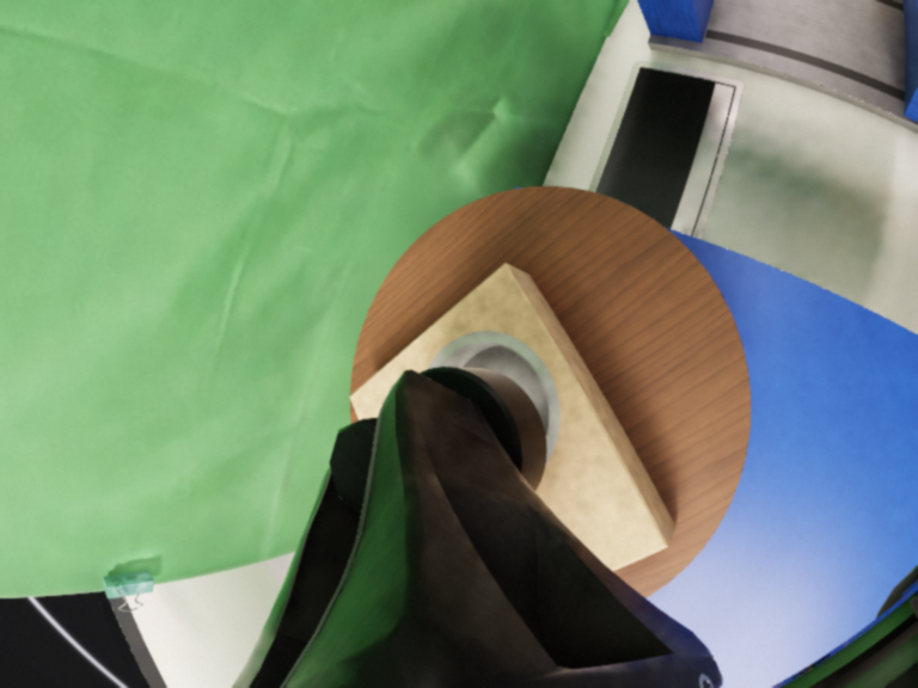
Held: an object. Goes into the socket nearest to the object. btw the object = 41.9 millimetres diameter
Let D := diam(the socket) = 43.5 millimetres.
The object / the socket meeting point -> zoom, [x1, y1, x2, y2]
[330, 230, 680, 580]
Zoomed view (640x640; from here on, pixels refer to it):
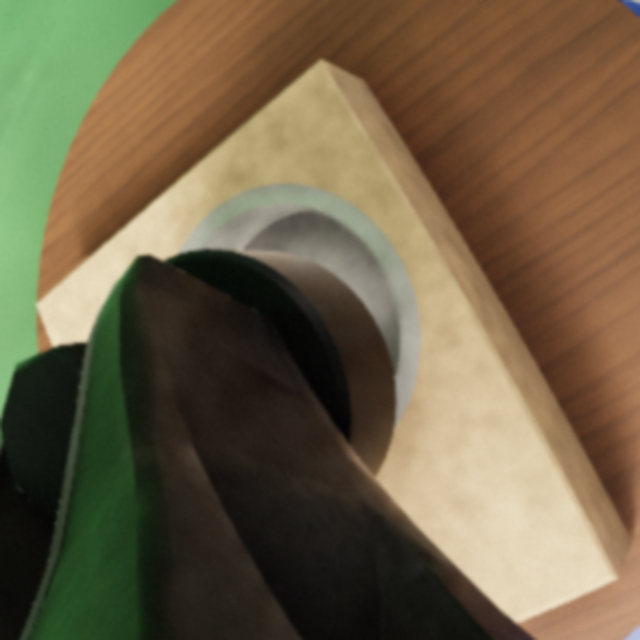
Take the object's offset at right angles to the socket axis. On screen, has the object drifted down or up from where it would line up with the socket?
Down
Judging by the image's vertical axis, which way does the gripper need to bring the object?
Up
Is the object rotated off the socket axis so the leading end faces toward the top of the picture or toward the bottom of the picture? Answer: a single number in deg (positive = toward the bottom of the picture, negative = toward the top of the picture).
-1
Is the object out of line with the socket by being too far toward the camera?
Yes
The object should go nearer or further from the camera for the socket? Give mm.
Further, 4.0 mm.
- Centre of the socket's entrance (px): [277, 335]
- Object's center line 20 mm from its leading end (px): [185, 411]
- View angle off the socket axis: 32°
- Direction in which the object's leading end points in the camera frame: [0.56, 0.06, 0.82]
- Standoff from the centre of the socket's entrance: 11.8 mm
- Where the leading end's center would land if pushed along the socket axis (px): [307, 383]
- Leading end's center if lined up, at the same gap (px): [237, 340]
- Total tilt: 1°
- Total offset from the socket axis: 9.4 mm
